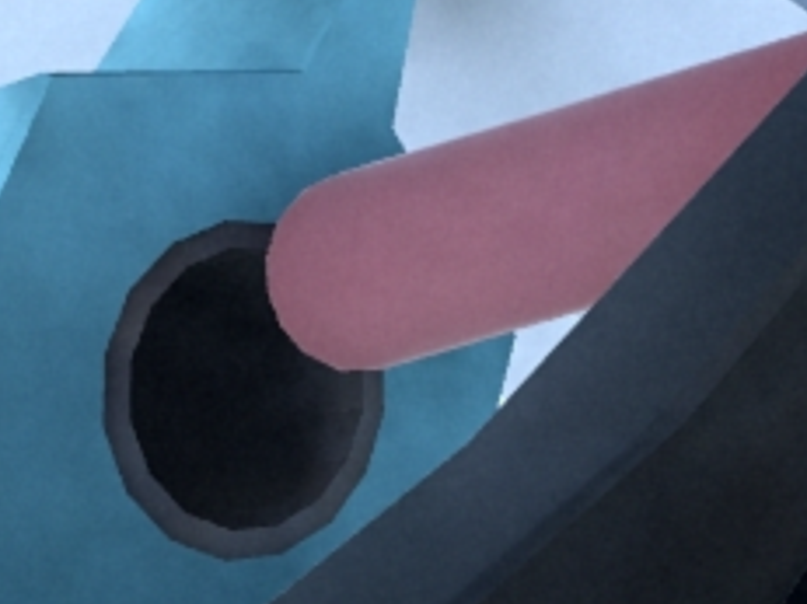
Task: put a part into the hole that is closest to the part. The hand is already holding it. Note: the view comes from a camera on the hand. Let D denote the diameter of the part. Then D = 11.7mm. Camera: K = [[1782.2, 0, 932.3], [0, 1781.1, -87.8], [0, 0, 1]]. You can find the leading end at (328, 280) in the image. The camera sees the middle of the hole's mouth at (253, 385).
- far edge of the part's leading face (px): (398, 267)
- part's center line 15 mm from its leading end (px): (505, 225)
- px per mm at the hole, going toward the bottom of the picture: 17.7
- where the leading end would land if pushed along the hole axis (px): (313, 284)
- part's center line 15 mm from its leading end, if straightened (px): (508, 239)
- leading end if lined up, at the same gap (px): (269, 382)
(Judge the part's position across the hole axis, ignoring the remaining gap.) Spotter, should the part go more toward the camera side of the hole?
Yes
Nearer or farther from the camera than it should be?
farther
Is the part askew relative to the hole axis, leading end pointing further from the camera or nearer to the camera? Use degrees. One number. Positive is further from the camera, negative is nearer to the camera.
0
